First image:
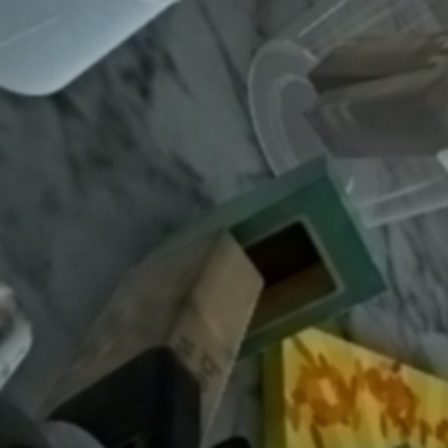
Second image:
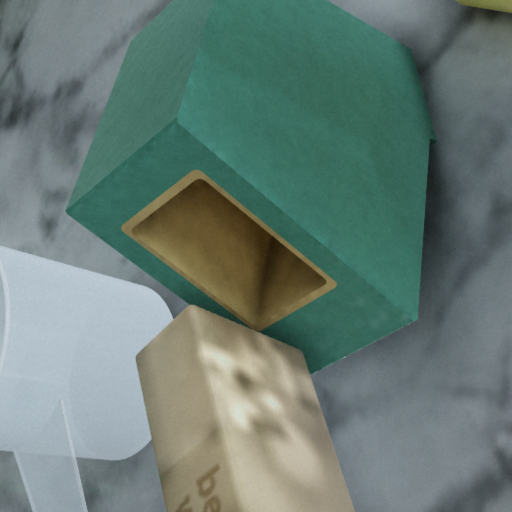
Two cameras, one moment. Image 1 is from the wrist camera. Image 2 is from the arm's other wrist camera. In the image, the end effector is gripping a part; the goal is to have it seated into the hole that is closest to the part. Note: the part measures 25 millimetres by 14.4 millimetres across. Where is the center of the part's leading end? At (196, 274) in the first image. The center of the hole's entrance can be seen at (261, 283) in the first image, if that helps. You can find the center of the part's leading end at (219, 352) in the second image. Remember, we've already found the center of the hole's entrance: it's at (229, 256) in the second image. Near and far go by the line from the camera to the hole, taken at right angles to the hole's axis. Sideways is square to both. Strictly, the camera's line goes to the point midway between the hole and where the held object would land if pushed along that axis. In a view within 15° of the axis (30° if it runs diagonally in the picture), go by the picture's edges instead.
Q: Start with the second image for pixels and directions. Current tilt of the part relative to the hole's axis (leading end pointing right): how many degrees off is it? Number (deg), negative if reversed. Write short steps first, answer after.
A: Leading end at (219, 352)
20 mm back along its center line: (247, 454)
If it were straight, that would be at (197, 453)
The difference has a component of 48.9 px right
At about 6.68 px/mm, that's 48.9 / 6.68 = 7.3 mm
Its rear end leans asin(7.3 / 20) = 21° that way, so its leading end points left
=> -21
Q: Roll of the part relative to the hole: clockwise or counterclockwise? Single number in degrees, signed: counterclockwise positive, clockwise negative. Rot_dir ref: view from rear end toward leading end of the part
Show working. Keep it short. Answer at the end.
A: Across its leading end, its midline runs from (191, 377) to (249, 325)
Matched to the hole, that would run from (191, 376) to (250, 326)
So it's rolled about 1° counterclockwise
=> 1
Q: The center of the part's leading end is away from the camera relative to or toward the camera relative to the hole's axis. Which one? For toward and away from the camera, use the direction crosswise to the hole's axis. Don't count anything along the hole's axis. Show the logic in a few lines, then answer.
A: The second image: leading end at (219, 352), hole at (229, 256)
The first image: leading end at (196, 274), hole at (261, 283)
Let g be the gap along the axis, d the offset away from the second image's camera, and s the offset to the right in the second image
s ≈ 1.9 mm
In the second image it looks 15.2 mm out along the axis: 0.71 g + 0.7 d - 0.01 s = 15.2
In the first image it looks -13.1 mm across the axis (right is positive): -0.98 d - 0.2 s = -13.1
Solving: g = 8.6 mm, d = 13.0 mm
=> Away
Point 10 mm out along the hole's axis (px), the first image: (257, 298)
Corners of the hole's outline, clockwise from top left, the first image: (186, 278), (300, 219), (339, 289), (225, 344)
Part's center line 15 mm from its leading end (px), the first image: (171, 321)
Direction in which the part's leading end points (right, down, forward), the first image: [0.27, -0.57, 0.78]
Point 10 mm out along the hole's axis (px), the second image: (218, 303)
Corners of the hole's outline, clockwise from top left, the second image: (129, 230), (199, 176), (329, 282), (254, 326)
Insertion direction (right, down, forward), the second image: [0.17, -0.77, 0.61]
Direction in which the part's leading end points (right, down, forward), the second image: [-0.20, -0.78, 0.59]
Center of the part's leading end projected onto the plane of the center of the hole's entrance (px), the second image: (228, 313)
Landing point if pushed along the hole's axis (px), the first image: (203, 263)
